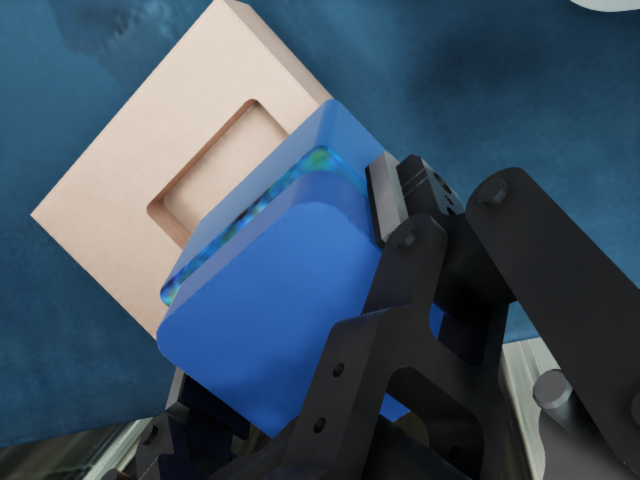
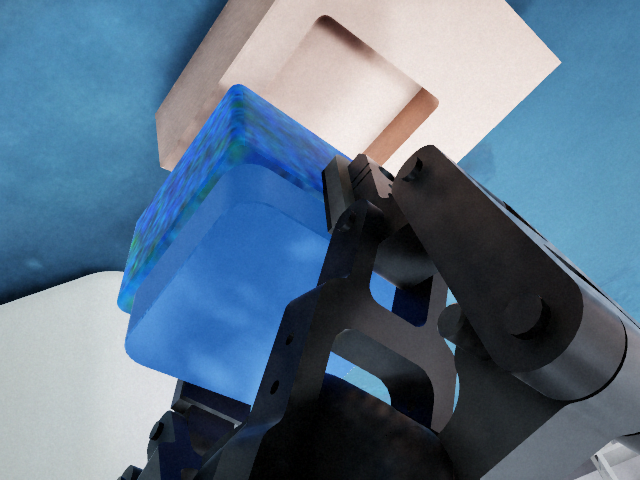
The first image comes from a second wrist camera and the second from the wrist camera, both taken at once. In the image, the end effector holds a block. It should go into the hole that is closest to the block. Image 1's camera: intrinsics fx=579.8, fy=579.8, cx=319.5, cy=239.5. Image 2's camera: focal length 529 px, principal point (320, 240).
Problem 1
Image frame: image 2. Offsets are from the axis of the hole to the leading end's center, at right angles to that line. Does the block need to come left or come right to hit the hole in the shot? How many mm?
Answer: Right, 34.6 mm
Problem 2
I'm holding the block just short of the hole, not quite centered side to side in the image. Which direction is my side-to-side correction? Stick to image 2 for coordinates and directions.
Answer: Rightward.
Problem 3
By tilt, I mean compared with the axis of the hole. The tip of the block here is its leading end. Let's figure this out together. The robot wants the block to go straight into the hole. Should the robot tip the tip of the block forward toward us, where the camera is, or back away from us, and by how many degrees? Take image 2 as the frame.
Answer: Forward toward us, 12 degrees.
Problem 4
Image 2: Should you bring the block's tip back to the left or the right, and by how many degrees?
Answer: The left, 4°
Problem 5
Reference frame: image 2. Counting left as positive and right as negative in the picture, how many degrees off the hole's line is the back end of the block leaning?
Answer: 4°
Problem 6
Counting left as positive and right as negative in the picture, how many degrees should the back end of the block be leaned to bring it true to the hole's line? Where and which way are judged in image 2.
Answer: -4°
